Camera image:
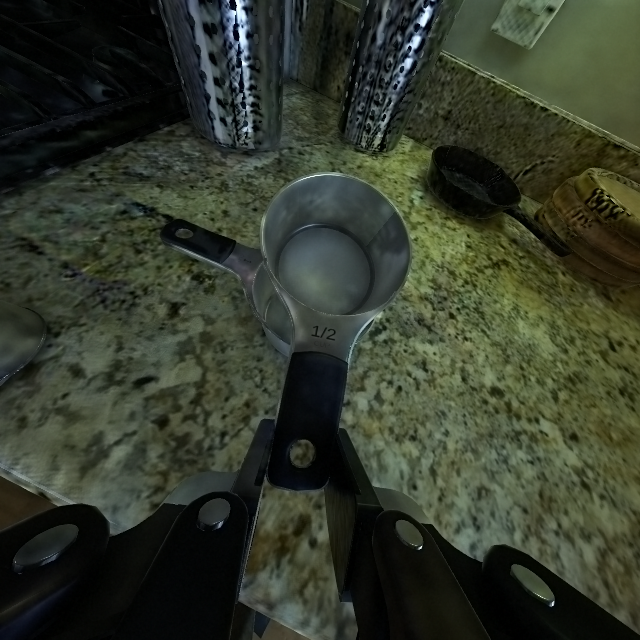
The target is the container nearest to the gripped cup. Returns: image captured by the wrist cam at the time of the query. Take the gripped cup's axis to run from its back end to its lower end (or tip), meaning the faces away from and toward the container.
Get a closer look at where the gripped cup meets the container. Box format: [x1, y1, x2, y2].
[230, 170, 490, 430]
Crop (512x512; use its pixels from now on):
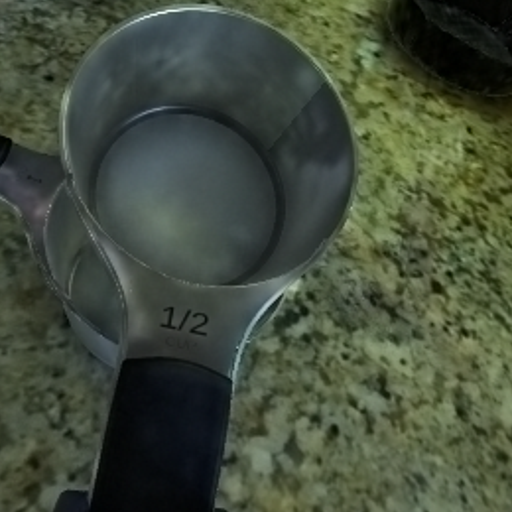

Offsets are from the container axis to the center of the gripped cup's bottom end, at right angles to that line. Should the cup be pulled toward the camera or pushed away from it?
pulled

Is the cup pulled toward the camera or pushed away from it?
pushed

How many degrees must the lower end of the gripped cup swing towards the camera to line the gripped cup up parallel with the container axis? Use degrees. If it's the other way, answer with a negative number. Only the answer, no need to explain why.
+16

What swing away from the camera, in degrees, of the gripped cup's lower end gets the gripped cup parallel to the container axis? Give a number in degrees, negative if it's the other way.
-16

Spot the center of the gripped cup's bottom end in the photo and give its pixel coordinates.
(188, 199)

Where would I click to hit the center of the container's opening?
(174, 235)

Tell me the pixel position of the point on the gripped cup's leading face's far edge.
(219, 117)

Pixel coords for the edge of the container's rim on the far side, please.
(204, 153)

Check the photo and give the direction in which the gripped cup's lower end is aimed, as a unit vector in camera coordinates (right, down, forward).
[-0.17, 0.15, 0.97]

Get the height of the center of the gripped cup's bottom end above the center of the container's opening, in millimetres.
12

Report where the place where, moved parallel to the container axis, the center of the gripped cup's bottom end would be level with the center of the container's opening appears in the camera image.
(180, 221)
